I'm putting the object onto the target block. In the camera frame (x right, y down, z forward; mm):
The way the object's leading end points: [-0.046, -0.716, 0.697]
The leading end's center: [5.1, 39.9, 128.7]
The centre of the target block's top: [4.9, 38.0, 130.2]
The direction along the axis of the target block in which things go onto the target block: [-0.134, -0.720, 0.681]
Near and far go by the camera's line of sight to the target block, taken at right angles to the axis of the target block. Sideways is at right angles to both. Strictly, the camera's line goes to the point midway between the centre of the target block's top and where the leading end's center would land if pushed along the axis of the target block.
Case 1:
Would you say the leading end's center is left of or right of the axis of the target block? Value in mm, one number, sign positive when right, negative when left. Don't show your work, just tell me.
0
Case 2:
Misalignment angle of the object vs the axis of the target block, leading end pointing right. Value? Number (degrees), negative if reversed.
4.9
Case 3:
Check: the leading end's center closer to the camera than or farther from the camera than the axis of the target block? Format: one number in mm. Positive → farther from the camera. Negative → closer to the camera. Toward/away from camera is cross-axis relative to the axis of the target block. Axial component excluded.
0
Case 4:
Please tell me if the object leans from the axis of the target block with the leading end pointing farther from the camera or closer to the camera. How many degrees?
1.3 degrees farther
